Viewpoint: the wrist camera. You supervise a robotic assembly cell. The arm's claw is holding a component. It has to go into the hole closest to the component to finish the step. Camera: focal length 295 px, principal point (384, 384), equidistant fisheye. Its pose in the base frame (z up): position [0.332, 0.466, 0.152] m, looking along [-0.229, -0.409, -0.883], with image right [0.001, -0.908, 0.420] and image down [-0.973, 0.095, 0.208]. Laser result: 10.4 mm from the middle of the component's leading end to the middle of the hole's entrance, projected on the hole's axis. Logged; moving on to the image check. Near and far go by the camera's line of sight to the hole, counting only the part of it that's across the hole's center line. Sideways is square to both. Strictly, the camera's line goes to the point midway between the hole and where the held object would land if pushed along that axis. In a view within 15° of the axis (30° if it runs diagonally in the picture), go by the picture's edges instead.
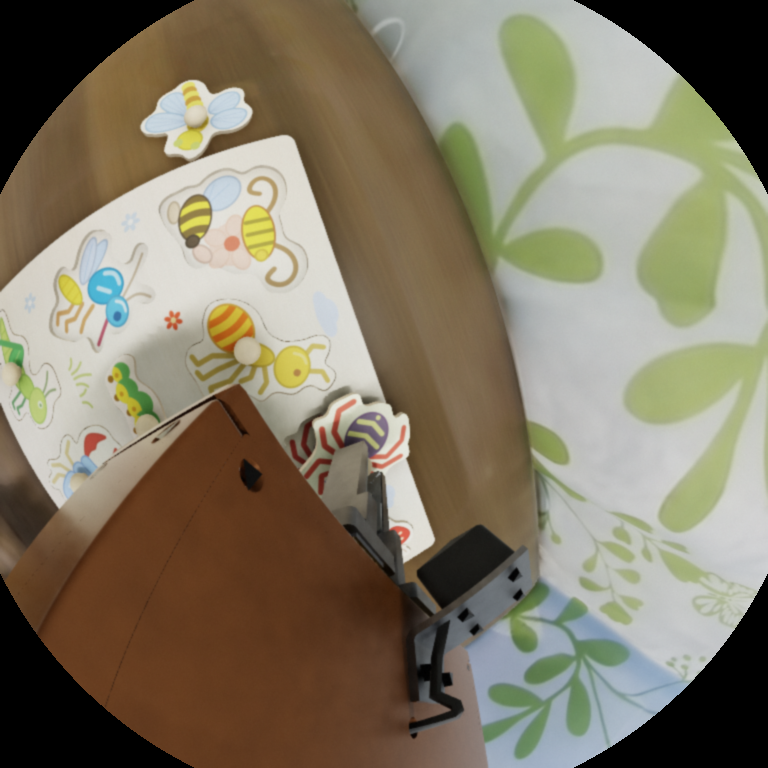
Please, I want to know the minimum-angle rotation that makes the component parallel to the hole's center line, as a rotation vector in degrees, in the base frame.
[-1, -1, 0]
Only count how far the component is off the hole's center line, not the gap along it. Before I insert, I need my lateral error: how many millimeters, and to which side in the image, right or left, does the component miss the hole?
18 mm, right
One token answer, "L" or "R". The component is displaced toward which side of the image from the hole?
R
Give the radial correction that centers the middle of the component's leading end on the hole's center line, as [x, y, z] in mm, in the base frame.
[-12.2, 13.5, 0.0]
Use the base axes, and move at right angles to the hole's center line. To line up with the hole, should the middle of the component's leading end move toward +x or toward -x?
-x
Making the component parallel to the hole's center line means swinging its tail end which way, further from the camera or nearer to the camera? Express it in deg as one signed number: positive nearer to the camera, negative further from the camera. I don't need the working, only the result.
0
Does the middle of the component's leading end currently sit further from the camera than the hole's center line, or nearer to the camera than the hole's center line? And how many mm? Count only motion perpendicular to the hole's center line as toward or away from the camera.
Nearer, 5 mm
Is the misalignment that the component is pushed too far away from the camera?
No
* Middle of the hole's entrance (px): (329, 467)
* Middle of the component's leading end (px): (356, 451)
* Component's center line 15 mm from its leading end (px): (367, 463)
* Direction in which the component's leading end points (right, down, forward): [-0.43, -0.20, 0.88]
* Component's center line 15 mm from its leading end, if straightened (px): (367, 463)
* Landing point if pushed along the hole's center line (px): (350, 443)
